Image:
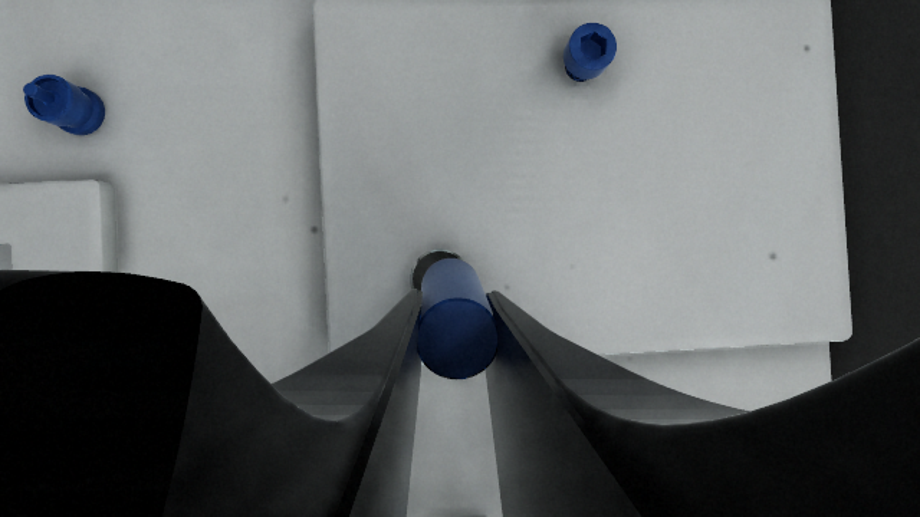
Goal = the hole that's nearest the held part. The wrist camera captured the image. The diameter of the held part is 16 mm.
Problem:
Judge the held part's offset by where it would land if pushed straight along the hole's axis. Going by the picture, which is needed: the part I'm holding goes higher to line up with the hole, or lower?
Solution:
higher

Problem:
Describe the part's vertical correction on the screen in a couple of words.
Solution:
Move it up

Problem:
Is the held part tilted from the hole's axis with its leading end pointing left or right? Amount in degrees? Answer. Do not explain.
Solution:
0°

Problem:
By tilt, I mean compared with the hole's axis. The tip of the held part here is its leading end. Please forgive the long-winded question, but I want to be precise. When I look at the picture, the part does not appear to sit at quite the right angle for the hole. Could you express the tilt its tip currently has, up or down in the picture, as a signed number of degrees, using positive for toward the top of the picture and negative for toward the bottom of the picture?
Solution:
+10°

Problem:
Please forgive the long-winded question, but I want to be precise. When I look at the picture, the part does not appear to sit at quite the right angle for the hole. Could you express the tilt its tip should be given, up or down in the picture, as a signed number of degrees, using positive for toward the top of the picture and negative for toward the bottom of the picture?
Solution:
-10°

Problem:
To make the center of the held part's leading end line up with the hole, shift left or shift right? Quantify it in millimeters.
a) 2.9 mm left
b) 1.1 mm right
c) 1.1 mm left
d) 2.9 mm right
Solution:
a

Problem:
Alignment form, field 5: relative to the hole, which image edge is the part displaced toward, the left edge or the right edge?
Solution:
Right edge
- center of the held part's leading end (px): [450, 286]
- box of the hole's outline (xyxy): [410, 250, 469, 308]
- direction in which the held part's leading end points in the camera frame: [-0.04, -0.15, 0.99]

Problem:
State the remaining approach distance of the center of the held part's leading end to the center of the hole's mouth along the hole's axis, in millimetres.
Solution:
Can't tell exactly from nearly end-on: about 0 to 15 mm. A side view would help.
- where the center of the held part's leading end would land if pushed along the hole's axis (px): [450, 286]
